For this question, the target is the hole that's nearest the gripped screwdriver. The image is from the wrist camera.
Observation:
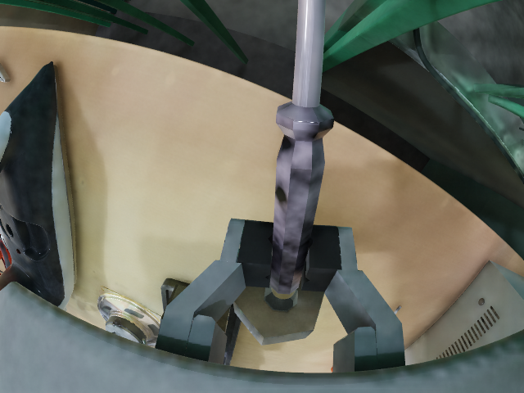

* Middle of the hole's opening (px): (281, 295)
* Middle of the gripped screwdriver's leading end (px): (283, 289)
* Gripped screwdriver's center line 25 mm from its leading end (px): (288, 253)
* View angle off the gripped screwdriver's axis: 29 degrees
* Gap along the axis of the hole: 8.7 mm
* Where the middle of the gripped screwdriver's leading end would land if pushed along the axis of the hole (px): (280, 296)
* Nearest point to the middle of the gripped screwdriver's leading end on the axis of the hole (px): (283, 288)
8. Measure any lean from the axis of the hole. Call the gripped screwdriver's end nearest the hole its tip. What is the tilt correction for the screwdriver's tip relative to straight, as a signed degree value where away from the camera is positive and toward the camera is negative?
+5°
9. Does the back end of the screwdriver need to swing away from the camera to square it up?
No
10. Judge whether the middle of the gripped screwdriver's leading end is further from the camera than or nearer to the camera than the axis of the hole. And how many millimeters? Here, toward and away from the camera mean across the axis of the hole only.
Nearer, 0.7 mm
